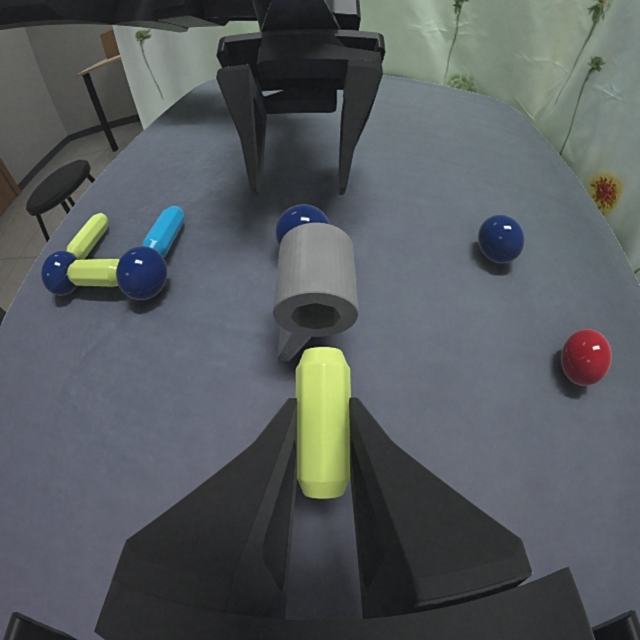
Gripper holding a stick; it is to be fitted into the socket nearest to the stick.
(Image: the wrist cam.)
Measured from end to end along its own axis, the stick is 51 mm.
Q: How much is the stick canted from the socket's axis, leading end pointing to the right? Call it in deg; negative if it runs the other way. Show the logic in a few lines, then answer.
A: Leading end at (322, 351)
50 mm back along its center line: (323, 490)
If it were straight, that would be at (322, 494)
The difference has a component of 1.4 px to the right
At about 3.05 px/mm, that's 1.4 / 3.05 = 0.5 mm
Its back end leans asin(0.5 / 50) = 1° that way, so its leading end points to the left
Answer: -1
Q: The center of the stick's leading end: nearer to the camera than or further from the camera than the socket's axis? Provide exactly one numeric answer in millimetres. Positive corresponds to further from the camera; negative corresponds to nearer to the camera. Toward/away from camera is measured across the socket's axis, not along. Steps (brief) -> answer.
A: Leading end at (322, 351), socket at (315, 317)
Gap along the axis ≈ 16.7 mm
Pushed straight in, it lands at (322, 312)
Its miss has a component of 5.1 px nearer to the camera
Scale that way ≈ 1.34 px/mm
Offset = 5.1 / 1.34 = 3.8 mm
Answer: -3.8
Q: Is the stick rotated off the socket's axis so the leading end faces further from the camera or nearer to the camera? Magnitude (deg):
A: 12 degrees nearer
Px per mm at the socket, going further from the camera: 1.3
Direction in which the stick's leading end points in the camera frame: [-0.01, -0.95, 0.32]
